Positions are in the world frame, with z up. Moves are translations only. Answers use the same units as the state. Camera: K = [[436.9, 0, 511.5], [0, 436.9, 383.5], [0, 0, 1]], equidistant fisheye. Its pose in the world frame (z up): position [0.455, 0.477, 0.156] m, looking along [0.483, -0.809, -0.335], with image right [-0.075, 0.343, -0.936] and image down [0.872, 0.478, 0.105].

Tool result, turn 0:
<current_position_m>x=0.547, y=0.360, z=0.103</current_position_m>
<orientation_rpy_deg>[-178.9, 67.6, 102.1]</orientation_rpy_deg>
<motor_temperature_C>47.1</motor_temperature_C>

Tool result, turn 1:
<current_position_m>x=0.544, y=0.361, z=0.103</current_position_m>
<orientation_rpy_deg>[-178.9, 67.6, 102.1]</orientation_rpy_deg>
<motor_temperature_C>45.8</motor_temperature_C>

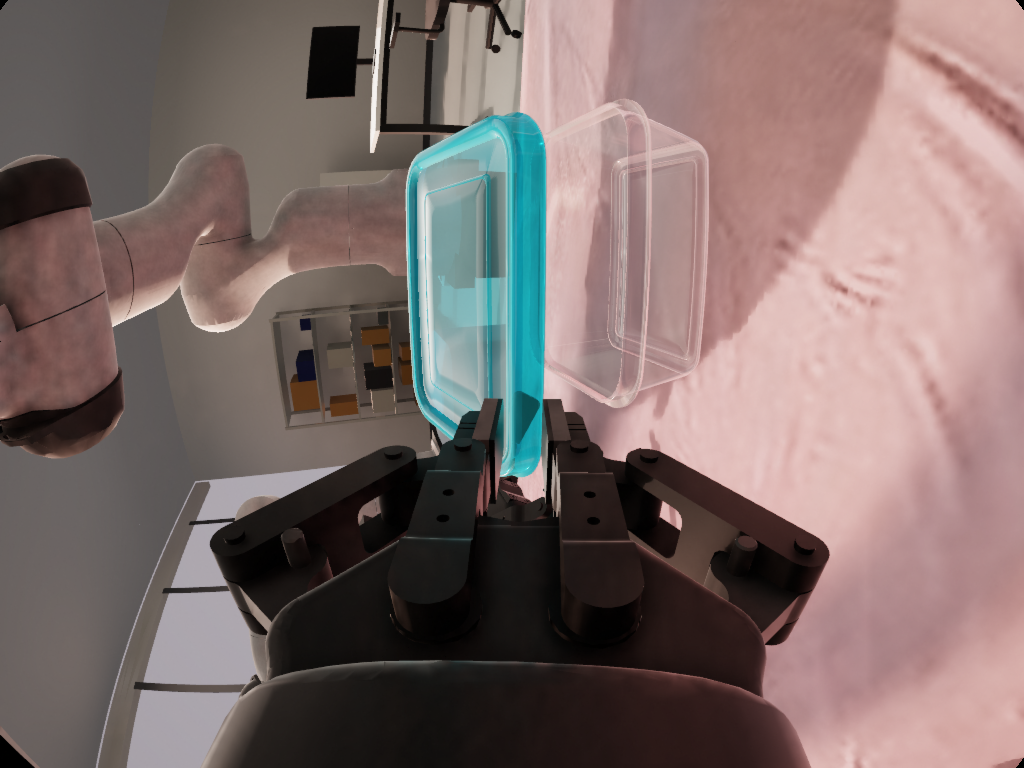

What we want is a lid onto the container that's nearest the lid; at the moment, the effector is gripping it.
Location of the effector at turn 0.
x=0.547, y=0.360, z=0.103
